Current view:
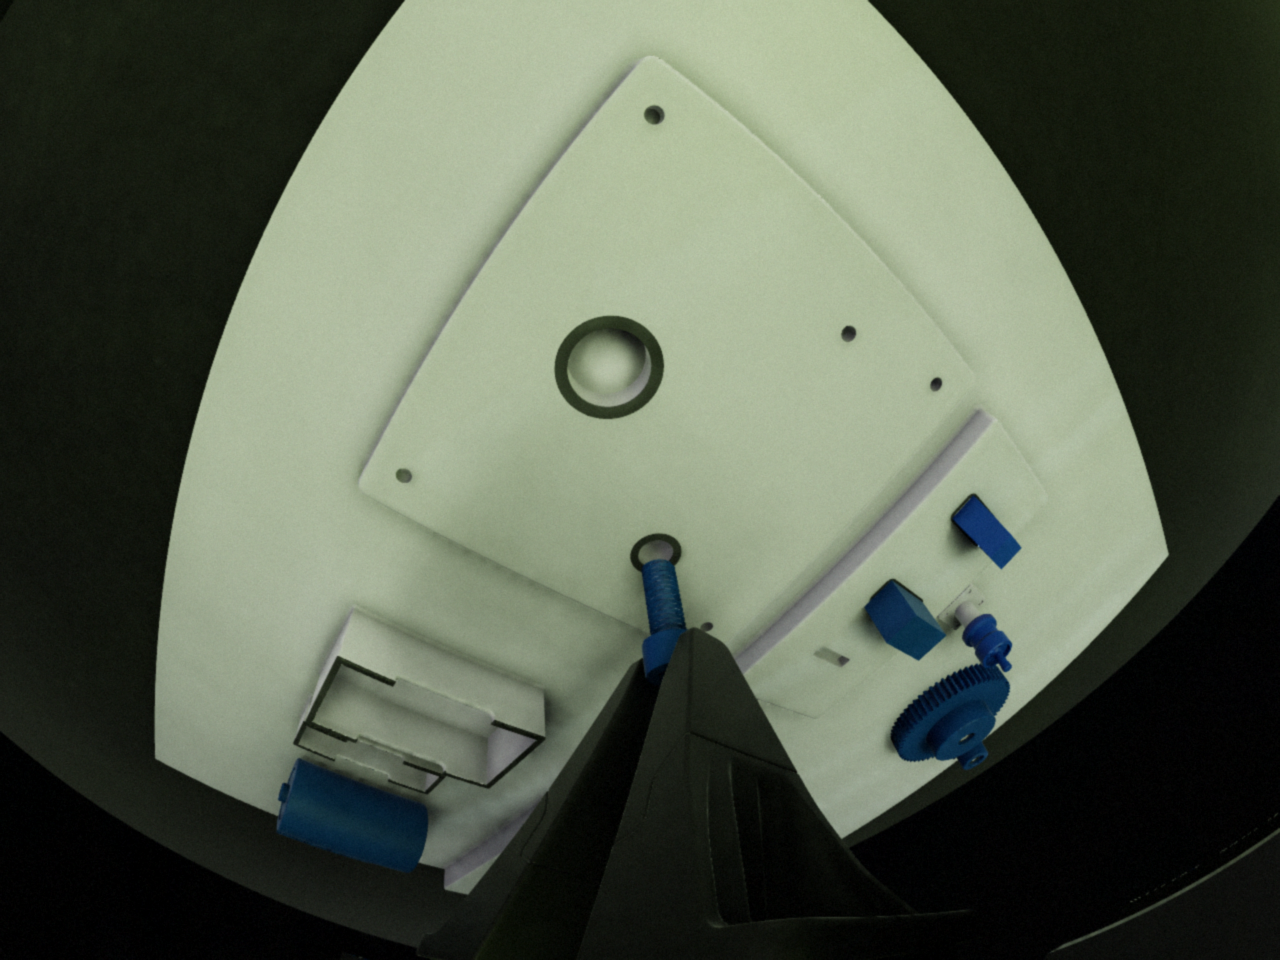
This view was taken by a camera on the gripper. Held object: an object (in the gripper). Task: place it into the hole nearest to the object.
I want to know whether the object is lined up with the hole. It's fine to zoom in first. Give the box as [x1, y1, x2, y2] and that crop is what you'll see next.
[570, 480, 750, 660]
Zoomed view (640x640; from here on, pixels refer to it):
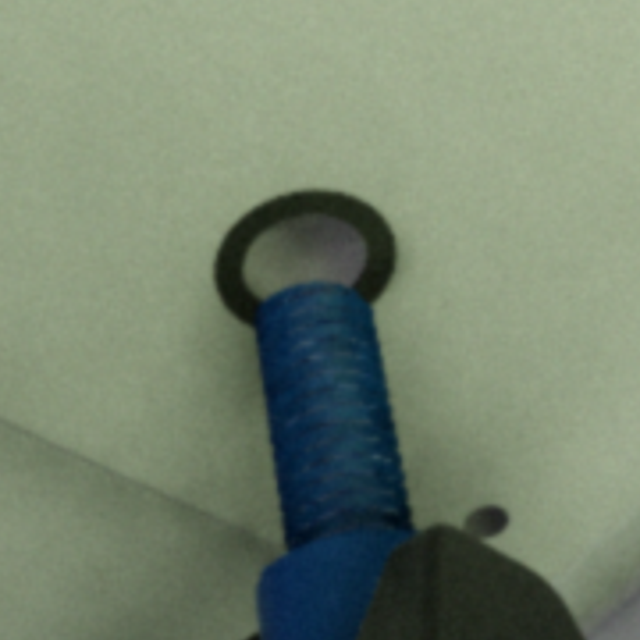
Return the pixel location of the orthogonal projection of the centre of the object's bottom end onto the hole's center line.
x=318, y=312
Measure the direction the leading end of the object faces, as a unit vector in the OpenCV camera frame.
[-0.11, -0.70, 0.71]
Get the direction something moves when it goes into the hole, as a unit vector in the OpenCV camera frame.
[-0.14, -0.50, 0.85]
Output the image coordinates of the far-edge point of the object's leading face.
x=323, y=350
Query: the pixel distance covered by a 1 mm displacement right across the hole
14.4
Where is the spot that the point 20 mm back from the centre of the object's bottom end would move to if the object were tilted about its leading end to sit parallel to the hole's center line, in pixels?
x=368, y=525
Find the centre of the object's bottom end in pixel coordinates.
x=313, y=316
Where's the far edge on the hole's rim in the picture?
x=318, y=311
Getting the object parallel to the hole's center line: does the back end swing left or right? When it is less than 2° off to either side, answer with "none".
Right
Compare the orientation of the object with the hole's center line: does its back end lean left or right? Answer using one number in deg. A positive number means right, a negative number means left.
-4
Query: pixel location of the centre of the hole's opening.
x=305, y=265
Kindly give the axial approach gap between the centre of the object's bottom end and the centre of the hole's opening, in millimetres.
5.2 mm
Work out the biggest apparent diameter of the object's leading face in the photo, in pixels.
120 px
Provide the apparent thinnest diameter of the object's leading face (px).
70 px
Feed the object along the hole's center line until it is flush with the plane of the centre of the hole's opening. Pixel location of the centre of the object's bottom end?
x=301, y=269
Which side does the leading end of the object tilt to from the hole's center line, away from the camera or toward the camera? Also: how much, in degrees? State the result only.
Toward, 13°
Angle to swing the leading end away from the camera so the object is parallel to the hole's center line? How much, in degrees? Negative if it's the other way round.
13
